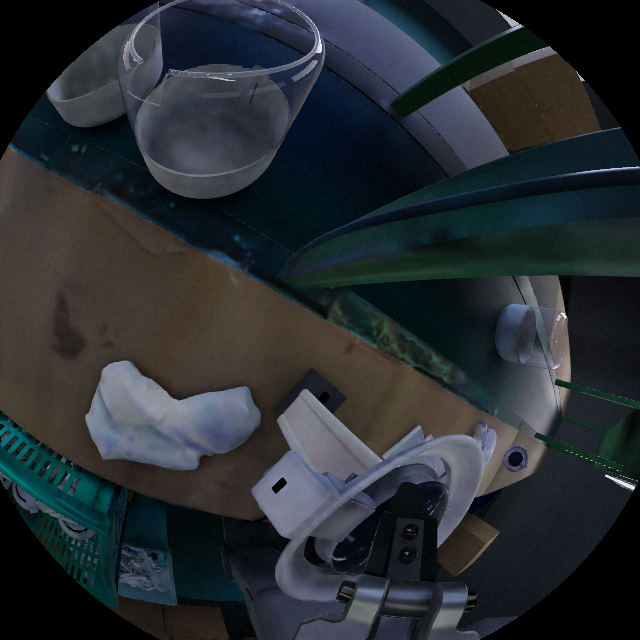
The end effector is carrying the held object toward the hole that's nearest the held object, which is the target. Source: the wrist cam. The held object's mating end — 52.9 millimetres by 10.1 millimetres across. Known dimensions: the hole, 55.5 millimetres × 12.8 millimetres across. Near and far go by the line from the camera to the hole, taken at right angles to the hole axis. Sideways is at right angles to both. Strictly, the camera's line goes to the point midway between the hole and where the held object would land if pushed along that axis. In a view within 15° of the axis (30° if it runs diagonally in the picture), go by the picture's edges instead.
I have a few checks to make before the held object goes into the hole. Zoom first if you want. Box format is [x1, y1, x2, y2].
[210, 380, 380, 550]
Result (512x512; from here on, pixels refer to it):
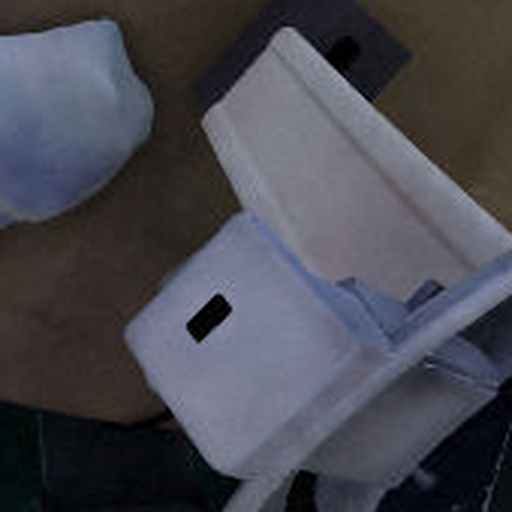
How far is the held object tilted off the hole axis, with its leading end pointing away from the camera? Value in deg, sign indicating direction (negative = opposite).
4
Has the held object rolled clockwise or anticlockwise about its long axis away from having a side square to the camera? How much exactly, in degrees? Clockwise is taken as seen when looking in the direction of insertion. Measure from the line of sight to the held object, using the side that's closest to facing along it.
17° anticlockwise
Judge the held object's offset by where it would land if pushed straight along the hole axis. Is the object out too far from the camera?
No
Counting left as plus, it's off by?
16.0 mm
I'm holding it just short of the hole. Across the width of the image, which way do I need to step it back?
To the right.
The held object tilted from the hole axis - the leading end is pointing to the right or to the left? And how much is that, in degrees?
1° right
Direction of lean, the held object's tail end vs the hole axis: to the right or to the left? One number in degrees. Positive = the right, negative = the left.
-1
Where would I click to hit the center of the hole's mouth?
(310, 90)
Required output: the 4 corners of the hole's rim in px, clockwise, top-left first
(346, 31), (365, 48), (275, 146), (253, 131)
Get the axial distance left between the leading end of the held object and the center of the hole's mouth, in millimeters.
1.3
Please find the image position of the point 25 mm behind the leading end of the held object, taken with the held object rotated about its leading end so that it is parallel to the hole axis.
(272, 110)
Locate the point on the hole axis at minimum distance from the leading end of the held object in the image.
(311, 91)
